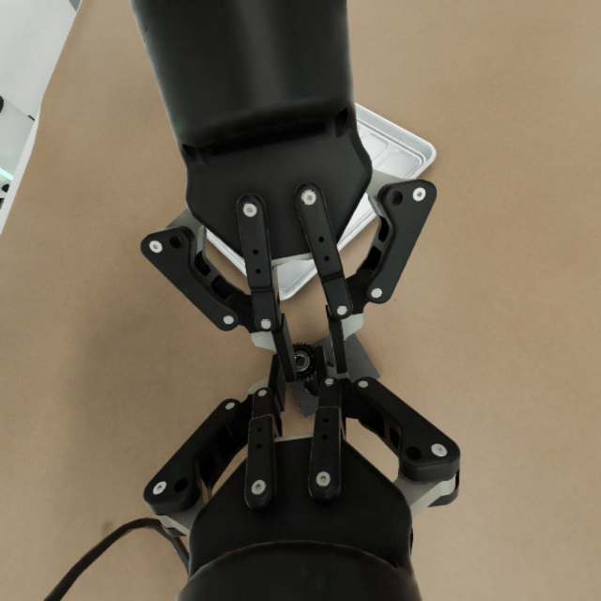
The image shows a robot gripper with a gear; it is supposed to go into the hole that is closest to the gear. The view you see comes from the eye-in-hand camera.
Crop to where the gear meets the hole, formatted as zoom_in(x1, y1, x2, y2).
zoom_in(230, 310, 350, 430)
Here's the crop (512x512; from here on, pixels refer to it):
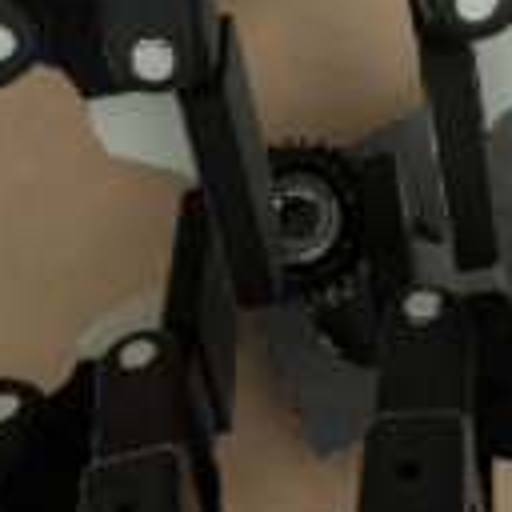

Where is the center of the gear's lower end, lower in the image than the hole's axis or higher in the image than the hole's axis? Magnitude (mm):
Higher, 8.9 mm

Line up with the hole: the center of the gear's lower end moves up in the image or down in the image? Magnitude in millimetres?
Down, 8.9 mm

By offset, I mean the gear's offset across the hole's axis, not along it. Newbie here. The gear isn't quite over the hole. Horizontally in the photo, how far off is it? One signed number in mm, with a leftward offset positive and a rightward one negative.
+13.2 mm

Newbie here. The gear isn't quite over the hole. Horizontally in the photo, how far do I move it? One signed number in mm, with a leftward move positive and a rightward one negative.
-13.2 mm
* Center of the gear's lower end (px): [306, 230]
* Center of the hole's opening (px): [383, 286]
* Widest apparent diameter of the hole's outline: 165 px
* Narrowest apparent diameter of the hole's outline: 158 px
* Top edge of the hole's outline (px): [381, 205]
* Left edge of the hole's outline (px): [304, 286]
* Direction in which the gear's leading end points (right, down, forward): [0.15, 0.41, 0.90]
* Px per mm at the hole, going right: 5.3

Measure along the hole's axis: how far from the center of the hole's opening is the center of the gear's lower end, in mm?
Hard to tell when looking along the axis: roughly 1 to 25 mm. A side view would settle it.
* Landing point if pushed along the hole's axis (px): [314, 239]
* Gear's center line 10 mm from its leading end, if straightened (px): [299, 224]
